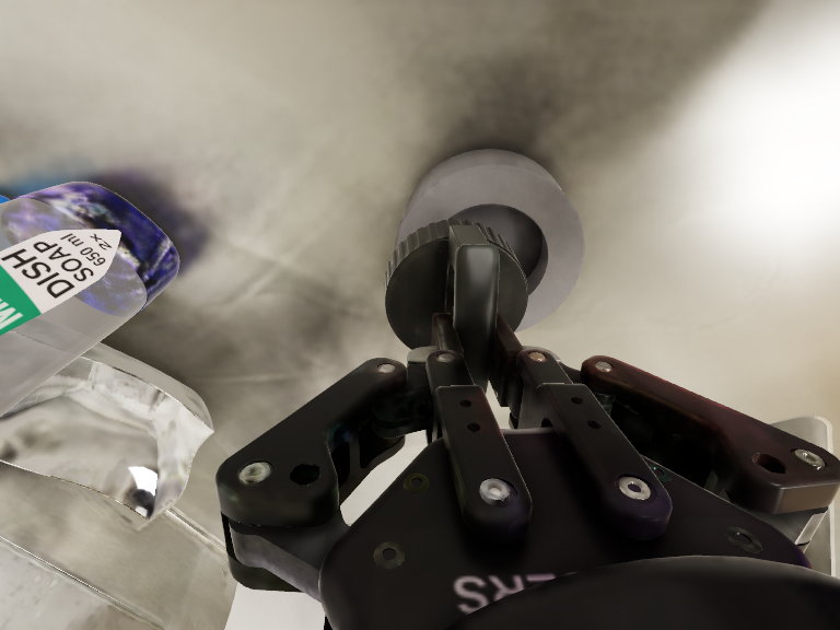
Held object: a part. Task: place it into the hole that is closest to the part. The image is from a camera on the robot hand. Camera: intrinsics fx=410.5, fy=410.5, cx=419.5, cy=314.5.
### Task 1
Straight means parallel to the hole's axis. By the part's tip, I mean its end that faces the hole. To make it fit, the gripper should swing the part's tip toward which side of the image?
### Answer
Right
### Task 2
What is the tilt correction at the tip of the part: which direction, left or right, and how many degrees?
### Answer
Right, 8°
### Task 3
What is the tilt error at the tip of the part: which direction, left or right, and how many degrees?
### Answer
Left, 8°
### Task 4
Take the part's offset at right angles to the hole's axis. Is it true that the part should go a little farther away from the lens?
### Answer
Yes
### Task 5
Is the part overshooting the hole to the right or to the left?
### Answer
left
